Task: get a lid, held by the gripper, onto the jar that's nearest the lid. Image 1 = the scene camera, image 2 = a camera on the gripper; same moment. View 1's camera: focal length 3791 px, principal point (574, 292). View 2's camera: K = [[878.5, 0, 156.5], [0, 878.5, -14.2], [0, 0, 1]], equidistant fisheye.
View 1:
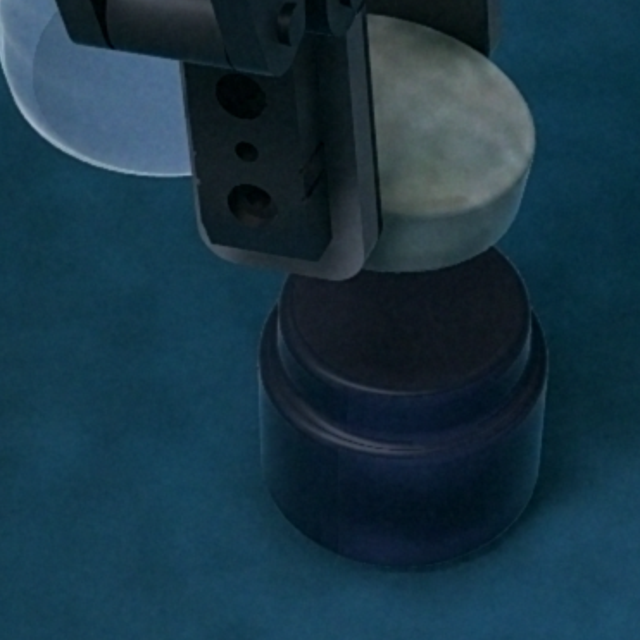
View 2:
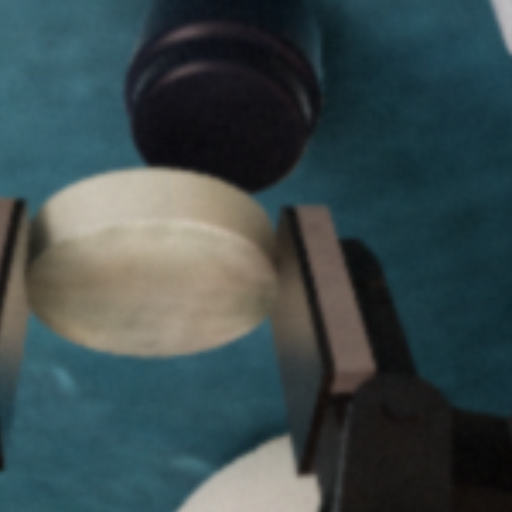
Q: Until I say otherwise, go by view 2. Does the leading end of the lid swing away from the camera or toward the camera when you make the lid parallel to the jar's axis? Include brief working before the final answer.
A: If it were straight, the lid would be seen about 48° from end-on
It's seen about 55° from end-on
Its back end leans 55 - 48 = 7° away from the camera, so its leading end points toward the camera
Answer: away

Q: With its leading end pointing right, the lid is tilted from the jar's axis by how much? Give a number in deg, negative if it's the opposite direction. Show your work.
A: Leading end at (151, 245)
10 mm back along its center line: (151, 297)
If it were straight, that would be at (141, 291)
The difference has a component of 10.3 px right
At about 6.51 px/mm, that's 10.3 / 6.51 = 1.6 mm
Its back end leans asin(1.6 / 10) = 9° that way, so its leading end points left
Answer: -9

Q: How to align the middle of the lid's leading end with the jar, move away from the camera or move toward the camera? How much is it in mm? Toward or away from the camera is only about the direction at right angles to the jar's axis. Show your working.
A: View 2: leading end at (151, 245), jar at (217, 137)
View 1: leading end at (368, 169), jar at (405, 301)
Let g be the gap along the axis, d the offset away from view 2's camera, and s the offset to the right in view 2
s ≈ -8.2 mm
In view 2 it looks 18.9 mm out along the axis: 0.64 g + 0.77 d + 0.03 s = 18.9
In view 1 it looks 16.9 mm out along the axis: 0.67 g - 0.28 d + 0.69 s = 16.9
Solving: g = 32.7 mm, d = -2.3 mm
Answer: away, 2.3 mm
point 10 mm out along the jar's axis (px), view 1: (406, 252)
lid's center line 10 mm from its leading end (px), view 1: (383, 111)
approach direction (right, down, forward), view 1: [-0.05, 0.67, 0.74]
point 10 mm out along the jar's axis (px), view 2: (212, 171)
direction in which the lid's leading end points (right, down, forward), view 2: [-0.01, -0.61, 0.79]
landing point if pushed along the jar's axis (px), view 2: (176, 121)
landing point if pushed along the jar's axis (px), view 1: (365, 337)

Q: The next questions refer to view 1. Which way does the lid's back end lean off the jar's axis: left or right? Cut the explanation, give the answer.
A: right

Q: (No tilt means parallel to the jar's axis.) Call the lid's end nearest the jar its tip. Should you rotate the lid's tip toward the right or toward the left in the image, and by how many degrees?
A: Toward the right, 10°

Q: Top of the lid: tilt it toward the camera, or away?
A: Toward

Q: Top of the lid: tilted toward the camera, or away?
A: Away
